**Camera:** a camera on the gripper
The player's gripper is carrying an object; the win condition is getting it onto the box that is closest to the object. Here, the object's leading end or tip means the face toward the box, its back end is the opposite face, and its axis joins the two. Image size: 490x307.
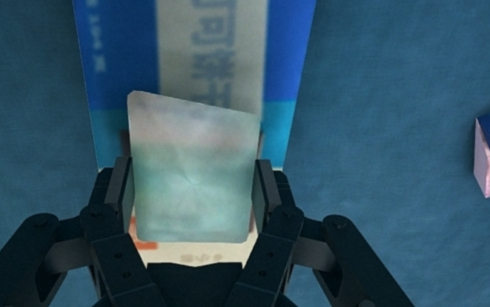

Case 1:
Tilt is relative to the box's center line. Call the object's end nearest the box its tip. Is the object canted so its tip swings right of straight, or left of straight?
Right
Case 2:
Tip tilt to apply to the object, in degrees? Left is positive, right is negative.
+3°
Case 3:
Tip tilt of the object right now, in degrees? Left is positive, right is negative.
-3°
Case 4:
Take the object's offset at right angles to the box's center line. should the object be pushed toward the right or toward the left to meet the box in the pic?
toward the right
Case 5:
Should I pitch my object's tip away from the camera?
No.
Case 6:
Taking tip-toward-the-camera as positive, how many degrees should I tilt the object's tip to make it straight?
5 degrees
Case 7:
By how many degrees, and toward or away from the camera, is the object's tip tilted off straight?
5 degrees, away from the camera.
